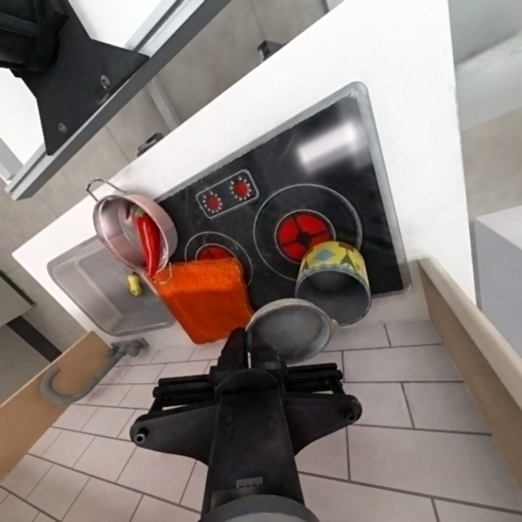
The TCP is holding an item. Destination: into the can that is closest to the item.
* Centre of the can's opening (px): x=330, y=299
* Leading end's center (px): x=286, y=327
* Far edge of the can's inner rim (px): x=326, y=324
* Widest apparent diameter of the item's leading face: 77 px
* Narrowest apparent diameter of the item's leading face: 53 px
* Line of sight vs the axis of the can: 40 degrees
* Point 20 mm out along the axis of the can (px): x=330, y=316
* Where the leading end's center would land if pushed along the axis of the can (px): x=293, y=296
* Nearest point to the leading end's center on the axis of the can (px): x=329, y=333

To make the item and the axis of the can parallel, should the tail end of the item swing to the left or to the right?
Left

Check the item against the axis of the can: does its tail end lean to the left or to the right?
Right

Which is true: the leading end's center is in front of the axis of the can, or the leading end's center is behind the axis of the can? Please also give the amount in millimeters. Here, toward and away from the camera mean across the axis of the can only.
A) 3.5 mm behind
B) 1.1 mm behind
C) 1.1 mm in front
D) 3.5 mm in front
A

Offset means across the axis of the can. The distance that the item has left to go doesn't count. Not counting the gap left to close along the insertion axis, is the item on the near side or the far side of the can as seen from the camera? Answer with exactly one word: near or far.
far
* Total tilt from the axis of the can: 21 degrees
